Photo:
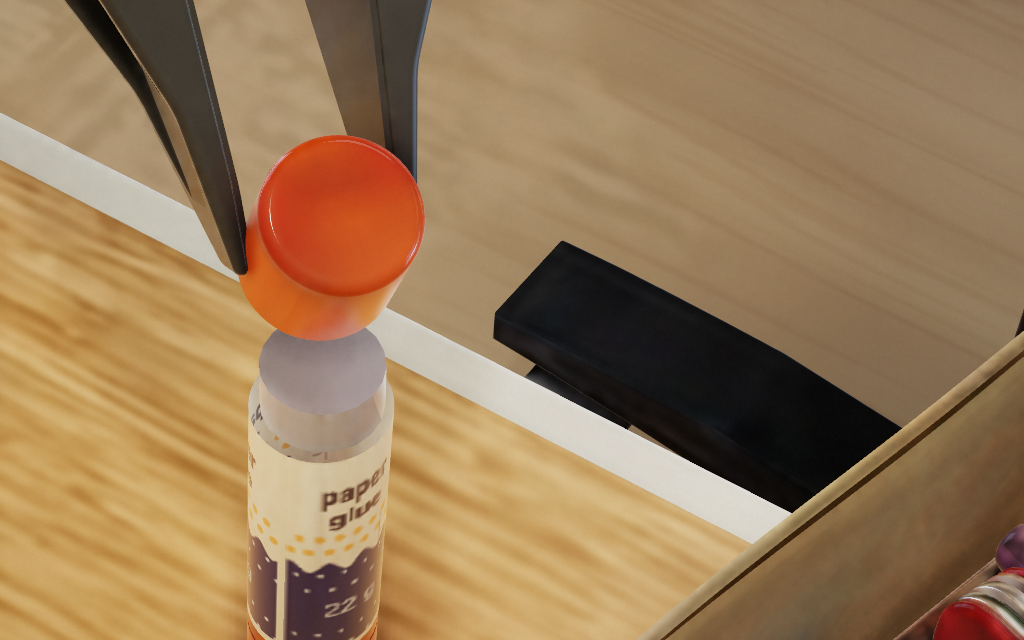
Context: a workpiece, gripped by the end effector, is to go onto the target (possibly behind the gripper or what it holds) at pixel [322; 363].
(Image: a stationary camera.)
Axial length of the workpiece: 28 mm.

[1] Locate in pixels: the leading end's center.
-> (317, 262)

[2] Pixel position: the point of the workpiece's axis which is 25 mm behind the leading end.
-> (337, 217)

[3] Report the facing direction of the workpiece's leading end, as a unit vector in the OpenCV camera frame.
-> [-0.19, 0.26, 0.95]

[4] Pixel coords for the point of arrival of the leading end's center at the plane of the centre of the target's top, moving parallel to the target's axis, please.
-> (317, 354)

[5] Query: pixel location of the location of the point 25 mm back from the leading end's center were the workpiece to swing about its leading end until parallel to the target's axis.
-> (318, 161)

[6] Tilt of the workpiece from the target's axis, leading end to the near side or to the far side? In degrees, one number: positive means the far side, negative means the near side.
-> 23.2

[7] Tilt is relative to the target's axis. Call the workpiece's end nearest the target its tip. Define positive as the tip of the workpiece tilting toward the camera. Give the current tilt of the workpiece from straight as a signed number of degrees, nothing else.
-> -23.2

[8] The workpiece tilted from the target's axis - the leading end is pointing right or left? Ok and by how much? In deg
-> Left, 7.1°

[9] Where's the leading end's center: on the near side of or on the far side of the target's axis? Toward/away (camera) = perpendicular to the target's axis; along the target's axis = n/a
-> Far side

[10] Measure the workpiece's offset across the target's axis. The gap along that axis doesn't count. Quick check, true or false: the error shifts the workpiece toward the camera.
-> False

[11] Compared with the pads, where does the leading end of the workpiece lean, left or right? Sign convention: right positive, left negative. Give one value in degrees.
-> 1.2
